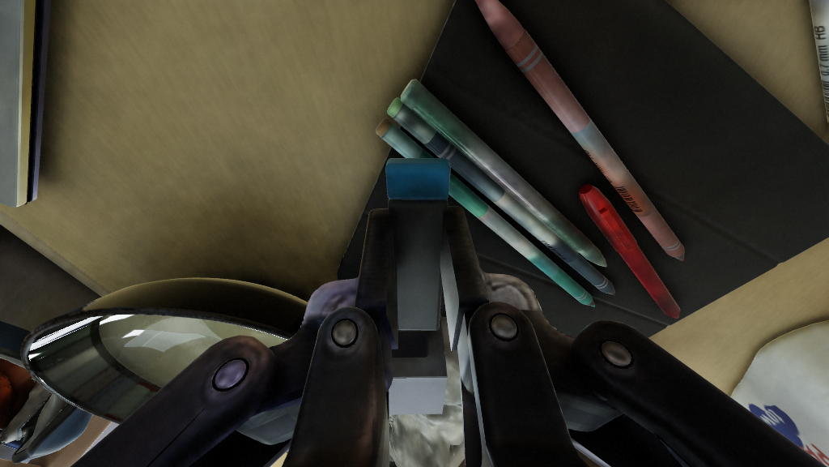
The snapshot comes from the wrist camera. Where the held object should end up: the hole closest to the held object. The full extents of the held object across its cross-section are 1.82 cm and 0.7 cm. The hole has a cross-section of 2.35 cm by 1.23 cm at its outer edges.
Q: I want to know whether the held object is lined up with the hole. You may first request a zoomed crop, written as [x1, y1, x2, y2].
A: [340, 190, 590, 440]
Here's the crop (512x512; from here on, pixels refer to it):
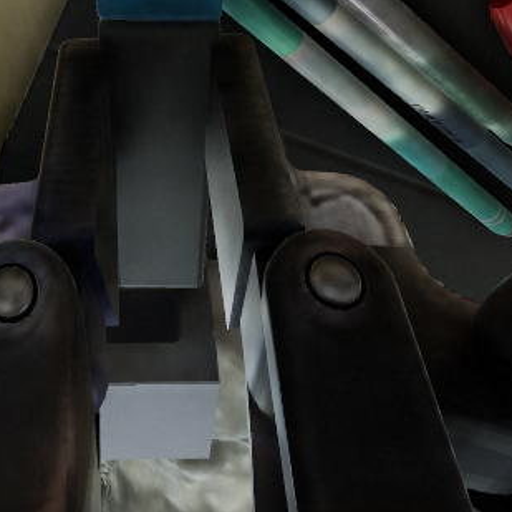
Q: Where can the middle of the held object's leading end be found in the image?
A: (158, 276)
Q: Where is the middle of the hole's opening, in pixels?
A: (128, 315)
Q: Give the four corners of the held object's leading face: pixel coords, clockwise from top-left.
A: (116, 262), (201, 263), (203, 291), (113, 290)
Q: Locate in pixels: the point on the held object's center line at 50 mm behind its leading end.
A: (159, 73)
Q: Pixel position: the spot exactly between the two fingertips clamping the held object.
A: (158, 79)
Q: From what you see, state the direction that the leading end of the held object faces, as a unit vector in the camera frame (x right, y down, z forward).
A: [0.00, 0.83, 0.56]
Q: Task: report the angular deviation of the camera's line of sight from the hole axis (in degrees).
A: 30.0°
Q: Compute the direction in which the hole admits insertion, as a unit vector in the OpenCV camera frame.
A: [0.01, 0.79, 0.62]
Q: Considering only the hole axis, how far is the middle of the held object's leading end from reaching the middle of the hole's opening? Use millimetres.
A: 11.9 mm
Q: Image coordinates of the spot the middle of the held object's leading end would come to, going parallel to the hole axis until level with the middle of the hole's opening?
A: (158, 307)
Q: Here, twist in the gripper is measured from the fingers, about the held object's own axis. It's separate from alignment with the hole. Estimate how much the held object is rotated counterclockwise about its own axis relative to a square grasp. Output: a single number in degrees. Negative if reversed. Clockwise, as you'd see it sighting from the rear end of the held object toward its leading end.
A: -1.9
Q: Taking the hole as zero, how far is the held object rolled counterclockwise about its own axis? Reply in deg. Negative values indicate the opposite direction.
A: -1.5
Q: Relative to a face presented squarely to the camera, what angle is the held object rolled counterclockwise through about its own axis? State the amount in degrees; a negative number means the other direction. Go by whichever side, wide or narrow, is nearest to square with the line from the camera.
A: -0.1
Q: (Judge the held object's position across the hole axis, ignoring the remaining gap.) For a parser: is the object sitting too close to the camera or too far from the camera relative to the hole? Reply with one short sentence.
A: It is too far from the camera.
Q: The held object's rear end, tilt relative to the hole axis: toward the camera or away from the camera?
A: Away
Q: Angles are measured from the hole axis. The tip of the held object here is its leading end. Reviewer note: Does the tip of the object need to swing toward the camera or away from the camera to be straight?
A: The tip needs to swing 4.4° away from the camera.
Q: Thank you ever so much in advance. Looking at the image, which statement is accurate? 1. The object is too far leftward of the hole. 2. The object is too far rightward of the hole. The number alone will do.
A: 2
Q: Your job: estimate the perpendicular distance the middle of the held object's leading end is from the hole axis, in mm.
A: 6.8 mm
